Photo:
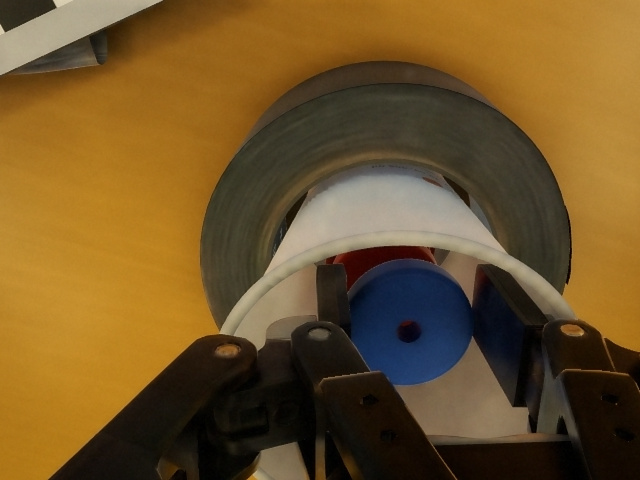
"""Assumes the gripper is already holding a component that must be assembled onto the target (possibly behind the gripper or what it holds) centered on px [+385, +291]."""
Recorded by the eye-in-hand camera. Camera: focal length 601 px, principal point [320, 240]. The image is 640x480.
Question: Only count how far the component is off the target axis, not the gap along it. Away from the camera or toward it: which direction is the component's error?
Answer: Toward the camera.
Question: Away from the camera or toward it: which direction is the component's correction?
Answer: Away from the camera.
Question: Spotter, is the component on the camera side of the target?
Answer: Yes
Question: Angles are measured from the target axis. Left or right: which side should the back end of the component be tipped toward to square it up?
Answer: Left
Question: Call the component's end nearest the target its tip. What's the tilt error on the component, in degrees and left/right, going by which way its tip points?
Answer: 4.6° left
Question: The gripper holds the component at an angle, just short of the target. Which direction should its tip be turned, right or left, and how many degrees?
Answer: Right, 4.6 degrees
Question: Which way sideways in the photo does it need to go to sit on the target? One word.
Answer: left
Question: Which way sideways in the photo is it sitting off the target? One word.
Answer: right
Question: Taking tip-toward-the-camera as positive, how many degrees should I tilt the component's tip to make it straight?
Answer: 4.5 degrees
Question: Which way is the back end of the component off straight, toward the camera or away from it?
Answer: Toward the camera, by 4.5°.
